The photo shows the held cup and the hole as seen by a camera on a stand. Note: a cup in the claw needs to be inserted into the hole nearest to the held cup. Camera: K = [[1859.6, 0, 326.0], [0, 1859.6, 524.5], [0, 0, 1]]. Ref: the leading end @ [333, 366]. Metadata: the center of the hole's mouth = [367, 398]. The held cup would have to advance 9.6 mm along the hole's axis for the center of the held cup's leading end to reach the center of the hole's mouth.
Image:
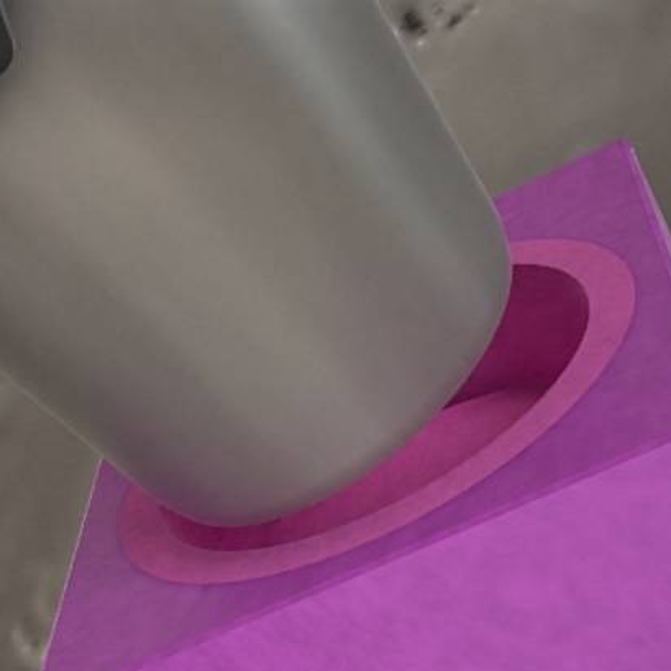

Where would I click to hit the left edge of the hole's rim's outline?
[160, 515]
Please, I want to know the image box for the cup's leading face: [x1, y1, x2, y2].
[165, 213, 517, 533]
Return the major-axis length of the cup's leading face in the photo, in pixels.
426
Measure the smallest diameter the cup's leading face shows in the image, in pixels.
208
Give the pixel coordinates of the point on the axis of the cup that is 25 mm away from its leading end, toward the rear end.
[223, 236]
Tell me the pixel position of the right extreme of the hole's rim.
[577, 280]
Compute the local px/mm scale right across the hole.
7.1
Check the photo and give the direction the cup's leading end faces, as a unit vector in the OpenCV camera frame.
[0.57, 0.62, 0.54]
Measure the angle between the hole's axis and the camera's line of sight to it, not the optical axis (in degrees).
67
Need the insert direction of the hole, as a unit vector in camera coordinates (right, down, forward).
[0.46, 0.78, 0.43]
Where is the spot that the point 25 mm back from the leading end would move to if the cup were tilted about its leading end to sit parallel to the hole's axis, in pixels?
[245, 210]
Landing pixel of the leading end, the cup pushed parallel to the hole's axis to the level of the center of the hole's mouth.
[365, 423]
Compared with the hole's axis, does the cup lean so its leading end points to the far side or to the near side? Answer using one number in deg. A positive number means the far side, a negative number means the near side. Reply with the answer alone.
8
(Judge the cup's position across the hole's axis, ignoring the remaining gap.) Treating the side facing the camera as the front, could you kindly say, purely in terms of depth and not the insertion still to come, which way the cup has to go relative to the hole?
Toward the back
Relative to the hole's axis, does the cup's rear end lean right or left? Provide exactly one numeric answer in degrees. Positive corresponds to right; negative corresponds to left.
-10
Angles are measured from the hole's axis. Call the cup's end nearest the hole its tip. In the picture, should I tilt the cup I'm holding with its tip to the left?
Yes
